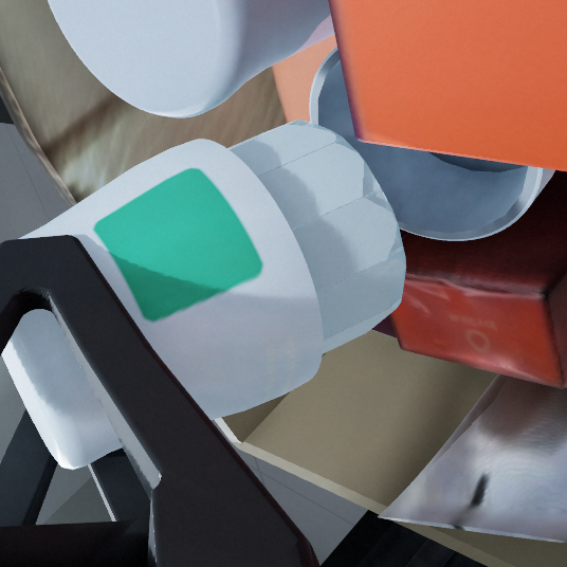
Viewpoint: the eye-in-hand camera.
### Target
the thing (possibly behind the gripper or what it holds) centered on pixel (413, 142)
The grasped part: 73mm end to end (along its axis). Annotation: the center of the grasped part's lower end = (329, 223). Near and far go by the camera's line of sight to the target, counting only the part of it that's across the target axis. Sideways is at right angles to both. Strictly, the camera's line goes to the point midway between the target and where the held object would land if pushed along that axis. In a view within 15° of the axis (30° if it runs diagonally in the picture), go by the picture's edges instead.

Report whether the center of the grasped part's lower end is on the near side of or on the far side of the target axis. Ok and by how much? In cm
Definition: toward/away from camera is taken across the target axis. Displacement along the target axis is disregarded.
0.29 cm to the far side
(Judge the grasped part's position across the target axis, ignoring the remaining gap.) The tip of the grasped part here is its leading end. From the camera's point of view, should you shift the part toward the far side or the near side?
The near side
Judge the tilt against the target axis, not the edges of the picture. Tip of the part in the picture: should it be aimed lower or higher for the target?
higher
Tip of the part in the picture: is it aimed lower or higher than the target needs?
lower
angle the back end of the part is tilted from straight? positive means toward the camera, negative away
-8°
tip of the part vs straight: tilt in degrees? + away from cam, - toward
-8°
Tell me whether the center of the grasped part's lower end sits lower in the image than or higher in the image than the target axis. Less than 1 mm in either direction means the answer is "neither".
neither
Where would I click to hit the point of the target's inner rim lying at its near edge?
(484, 73)
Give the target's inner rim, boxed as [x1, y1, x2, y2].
[319, 39, 527, 232]
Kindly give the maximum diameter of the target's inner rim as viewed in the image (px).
227
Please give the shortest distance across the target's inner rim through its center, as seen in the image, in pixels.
172
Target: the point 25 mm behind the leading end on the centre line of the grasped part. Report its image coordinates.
(225, 270)
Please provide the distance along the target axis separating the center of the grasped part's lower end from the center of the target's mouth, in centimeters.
2.82
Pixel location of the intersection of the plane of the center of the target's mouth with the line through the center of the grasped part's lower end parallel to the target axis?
(406, 149)
